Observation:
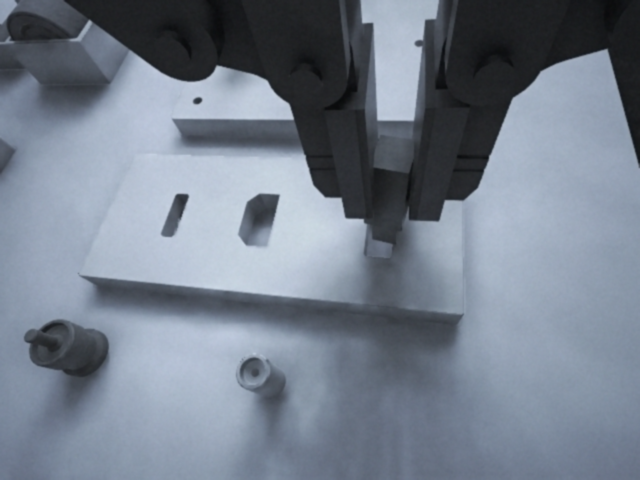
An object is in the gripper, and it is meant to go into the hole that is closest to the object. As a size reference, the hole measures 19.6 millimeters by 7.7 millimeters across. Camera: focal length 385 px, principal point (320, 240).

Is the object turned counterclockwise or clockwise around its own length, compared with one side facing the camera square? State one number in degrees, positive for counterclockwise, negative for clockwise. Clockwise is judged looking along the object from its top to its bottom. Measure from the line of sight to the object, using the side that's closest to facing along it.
-13

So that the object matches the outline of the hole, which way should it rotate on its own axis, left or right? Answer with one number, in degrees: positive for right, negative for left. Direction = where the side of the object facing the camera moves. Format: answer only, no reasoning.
10

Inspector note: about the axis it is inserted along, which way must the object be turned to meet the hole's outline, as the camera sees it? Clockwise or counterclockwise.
counterclockwise

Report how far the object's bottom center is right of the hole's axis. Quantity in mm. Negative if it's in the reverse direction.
3.3

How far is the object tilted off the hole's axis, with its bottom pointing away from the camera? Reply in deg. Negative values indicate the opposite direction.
-1

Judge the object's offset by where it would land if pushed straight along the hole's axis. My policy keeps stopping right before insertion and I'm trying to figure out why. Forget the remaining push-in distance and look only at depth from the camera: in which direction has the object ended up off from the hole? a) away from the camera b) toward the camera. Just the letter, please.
a

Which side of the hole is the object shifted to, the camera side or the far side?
The far side, 1.6 mm.

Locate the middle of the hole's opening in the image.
(380, 226)

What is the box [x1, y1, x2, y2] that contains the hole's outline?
[363, 197, 396, 257]

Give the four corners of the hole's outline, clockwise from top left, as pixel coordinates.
(370, 197), (396, 198), (391, 257), (363, 255)

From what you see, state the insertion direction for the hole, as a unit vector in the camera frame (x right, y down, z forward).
[0.14, 0.47, 0.87]

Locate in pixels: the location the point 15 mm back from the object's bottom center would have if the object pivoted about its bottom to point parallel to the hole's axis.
(393, 182)

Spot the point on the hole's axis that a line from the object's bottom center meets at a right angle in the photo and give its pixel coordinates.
(380, 219)

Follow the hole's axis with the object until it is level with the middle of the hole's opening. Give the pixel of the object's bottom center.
(392, 221)
